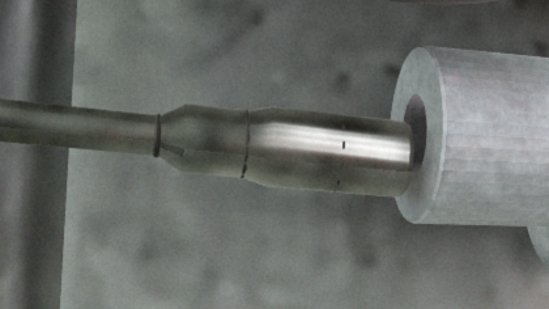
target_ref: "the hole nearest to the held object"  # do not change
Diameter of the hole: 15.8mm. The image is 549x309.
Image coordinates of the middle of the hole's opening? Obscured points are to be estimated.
[413, 135]
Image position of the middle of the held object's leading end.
[404, 159]
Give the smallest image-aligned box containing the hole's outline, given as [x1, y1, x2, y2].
[401, 94, 427, 175]
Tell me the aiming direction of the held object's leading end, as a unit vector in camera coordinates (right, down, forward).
[0.93, 0.06, 0.35]
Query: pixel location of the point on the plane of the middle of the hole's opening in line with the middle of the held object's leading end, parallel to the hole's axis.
[412, 160]
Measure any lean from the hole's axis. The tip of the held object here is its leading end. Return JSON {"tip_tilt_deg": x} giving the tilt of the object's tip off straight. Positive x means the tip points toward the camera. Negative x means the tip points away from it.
{"tip_tilt_deg": 2.8}
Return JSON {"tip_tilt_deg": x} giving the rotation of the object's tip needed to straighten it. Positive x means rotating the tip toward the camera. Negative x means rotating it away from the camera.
{"tip_tilt_deg": -2.8}
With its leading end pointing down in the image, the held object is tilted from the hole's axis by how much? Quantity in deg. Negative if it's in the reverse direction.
2.6
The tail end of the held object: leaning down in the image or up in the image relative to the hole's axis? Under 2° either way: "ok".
Up
